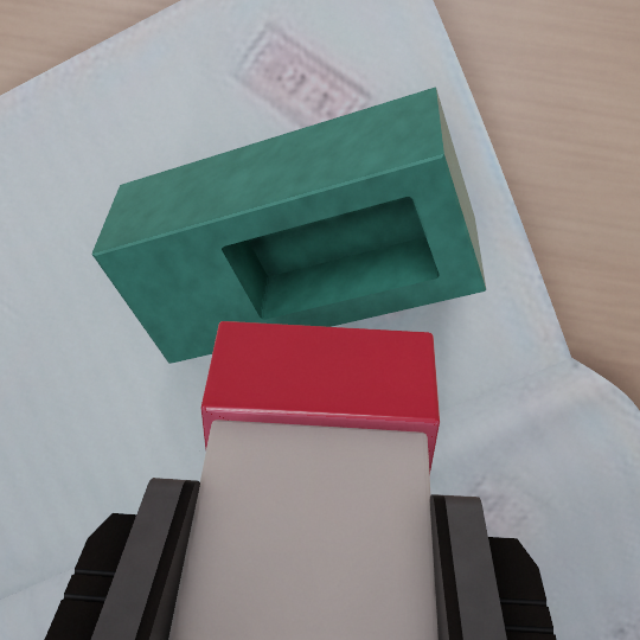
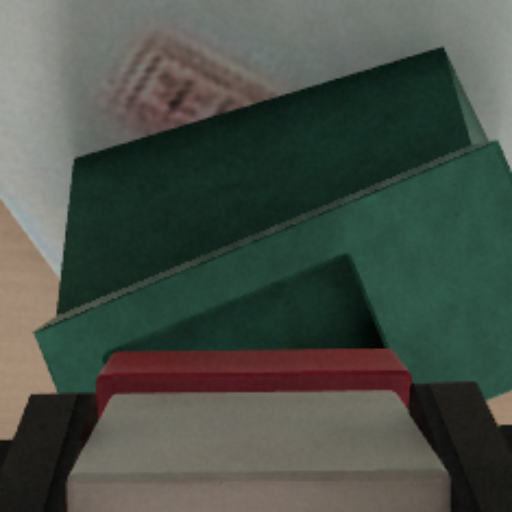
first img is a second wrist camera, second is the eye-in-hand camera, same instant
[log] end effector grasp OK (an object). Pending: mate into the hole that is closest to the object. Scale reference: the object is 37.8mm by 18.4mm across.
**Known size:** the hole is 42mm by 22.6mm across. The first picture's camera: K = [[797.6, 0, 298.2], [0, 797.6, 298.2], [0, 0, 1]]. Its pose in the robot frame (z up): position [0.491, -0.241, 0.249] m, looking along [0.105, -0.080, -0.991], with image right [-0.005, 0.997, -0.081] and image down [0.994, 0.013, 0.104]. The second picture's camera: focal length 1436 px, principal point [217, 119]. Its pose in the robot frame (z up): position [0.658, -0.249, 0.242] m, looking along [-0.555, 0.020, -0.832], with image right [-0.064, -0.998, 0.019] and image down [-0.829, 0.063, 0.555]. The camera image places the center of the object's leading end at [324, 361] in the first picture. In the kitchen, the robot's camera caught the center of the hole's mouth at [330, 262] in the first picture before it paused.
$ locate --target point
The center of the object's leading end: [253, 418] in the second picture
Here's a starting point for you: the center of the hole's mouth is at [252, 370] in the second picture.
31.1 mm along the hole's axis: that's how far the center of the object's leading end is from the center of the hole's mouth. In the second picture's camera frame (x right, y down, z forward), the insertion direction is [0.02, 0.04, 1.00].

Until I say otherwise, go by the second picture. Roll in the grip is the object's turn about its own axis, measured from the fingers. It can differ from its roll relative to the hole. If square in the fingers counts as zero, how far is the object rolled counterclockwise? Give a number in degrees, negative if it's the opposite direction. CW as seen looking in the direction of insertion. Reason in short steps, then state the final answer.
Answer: Across its leading end, its midline runs from [112, 420] to [395, 417]
Square in the fingers, that would run from [112, 422] to [395, 414]
So it's rolled about 1° clockwise
Answer: -1
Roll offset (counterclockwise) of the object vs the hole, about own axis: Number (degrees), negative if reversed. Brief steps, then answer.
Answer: Across its leading end, its midline runs from [112, 420] to [395, 417]
Matched to the hole, that would run from [122, 472] to [384, 364]
So it's rolled about 22° clockwise
Answer: -22
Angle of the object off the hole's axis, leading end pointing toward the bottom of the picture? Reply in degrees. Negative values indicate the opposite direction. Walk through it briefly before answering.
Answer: Leading end at [253, 418]
30 mm back along its center line: [255, 467]
If it were straight, that would be at [254, 462]
The difference has a component of 5.2 px toward the bottom of the picture
At about 8.96 px/mm, that's 5.2 / 8.96 = 0.6 mm
Its back end leans asin(0.6 / 30) = 1° that way, so its leading end points toward the top of the picture
Answer: -1
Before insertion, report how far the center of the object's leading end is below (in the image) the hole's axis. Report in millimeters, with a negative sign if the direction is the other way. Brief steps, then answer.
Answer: Leading end at [253, 418], hole at [252, 370]
Gap along the axis ≈ 31.1 mm
Pushed straight in, it lands at [253, 385]
Its miss has a component of 15.2 px toward the bottom of the picture
Scale that way ≈ 6.49 px/mm
Offset = 15.2 / 6.49 = 2.3 mm
Answer: 2.3
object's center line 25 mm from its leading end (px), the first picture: [316, 473]
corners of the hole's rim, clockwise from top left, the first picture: [220, 247], [411, 195], [440, 277], [261, 320]
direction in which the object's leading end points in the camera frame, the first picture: [0.07, -0.66, 0.75]
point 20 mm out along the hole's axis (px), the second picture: [252, 389]
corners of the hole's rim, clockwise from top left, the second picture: [99, 354], [349, 251], [405, 386], [154, 490]
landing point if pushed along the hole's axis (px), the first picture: [330, 254]
